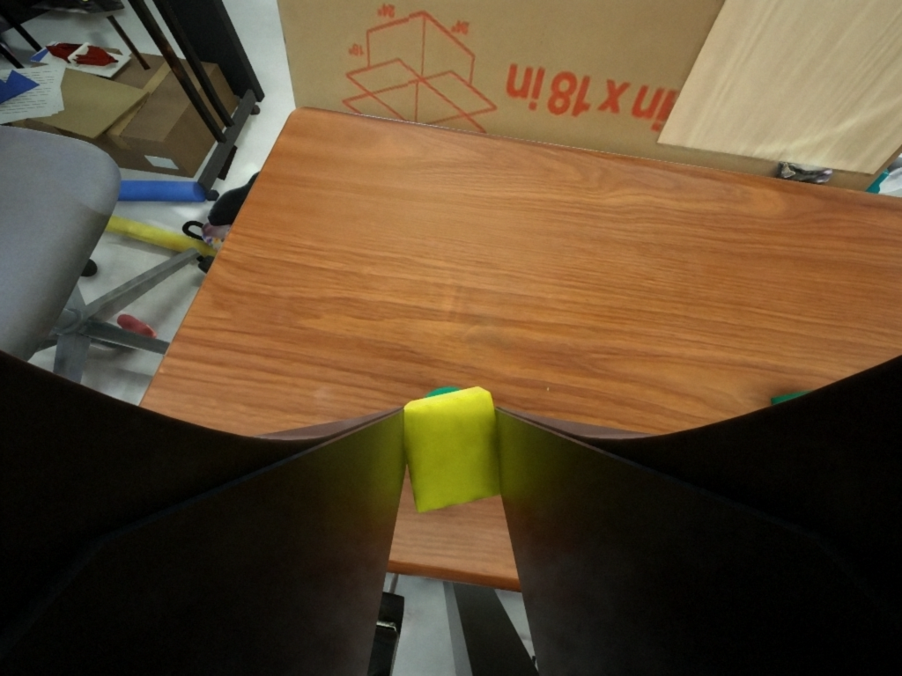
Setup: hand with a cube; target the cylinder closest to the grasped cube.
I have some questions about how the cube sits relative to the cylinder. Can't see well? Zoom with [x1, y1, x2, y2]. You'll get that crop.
[370, 360, 550, 540]
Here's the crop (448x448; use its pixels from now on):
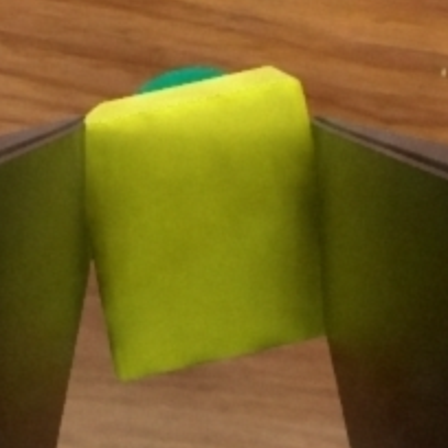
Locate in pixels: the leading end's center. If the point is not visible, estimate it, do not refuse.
[204, 179]
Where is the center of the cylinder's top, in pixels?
[198, 154]
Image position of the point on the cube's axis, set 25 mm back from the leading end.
[206, 223]
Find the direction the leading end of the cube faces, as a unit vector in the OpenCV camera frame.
[-0.01, 0.09, 1.00]
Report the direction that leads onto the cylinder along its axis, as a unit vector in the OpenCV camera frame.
[-0.06, 0.37, 0.93]
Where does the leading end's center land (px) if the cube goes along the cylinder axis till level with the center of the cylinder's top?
[202, 183]
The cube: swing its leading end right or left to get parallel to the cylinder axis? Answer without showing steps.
Left
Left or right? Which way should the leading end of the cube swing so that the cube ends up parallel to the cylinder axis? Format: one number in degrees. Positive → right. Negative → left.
-3
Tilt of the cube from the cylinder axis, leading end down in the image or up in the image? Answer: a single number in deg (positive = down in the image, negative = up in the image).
-17
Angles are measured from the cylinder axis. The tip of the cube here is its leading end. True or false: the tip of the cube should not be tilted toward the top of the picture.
True
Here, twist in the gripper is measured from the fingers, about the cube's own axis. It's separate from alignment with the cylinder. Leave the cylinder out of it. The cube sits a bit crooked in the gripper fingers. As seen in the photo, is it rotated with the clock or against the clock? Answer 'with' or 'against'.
against
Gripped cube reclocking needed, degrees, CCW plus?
-11°
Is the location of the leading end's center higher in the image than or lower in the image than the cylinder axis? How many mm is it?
Lower, 5 mm
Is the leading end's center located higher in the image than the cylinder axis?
No
